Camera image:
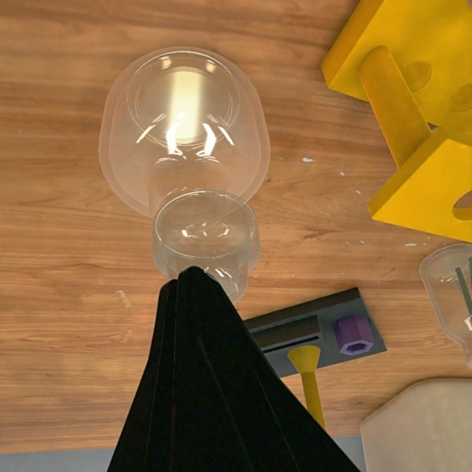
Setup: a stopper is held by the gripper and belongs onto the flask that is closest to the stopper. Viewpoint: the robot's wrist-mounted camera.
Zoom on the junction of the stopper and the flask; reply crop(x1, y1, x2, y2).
crop(100, 90, 280, 270)
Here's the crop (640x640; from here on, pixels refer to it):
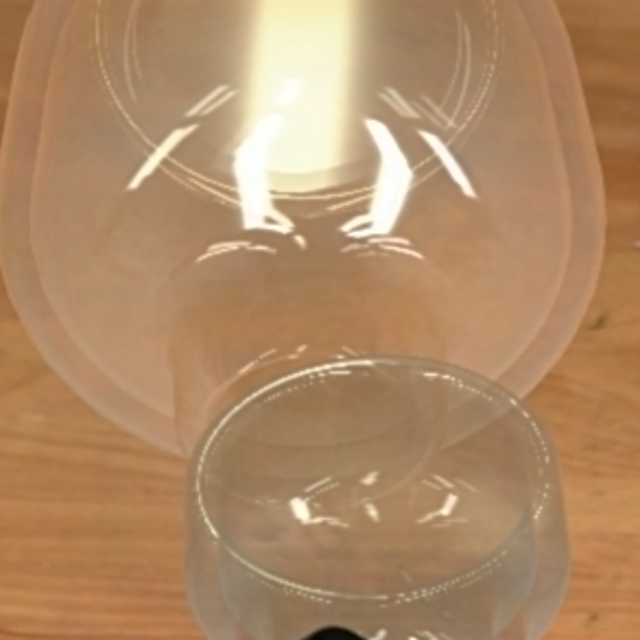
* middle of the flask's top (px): (313, 436)
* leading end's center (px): (374, 487)
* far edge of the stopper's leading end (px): (377, 604)
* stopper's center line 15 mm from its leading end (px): (381, 599)
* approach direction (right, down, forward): [-0.09, -0.78, 0.61]
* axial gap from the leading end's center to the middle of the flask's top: 14.5 mm
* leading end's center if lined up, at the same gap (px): (316, 538)
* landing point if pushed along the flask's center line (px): (367, 384)

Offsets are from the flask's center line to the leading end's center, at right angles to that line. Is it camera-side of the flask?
Yes.

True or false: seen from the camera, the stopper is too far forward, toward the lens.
True

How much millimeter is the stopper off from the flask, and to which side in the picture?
6.3 mm to the right

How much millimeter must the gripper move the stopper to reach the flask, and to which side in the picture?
6.3 mm to the left

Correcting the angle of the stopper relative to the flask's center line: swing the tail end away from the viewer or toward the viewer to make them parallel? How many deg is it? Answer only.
away, 3°

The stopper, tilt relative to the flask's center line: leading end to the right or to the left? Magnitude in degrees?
0°
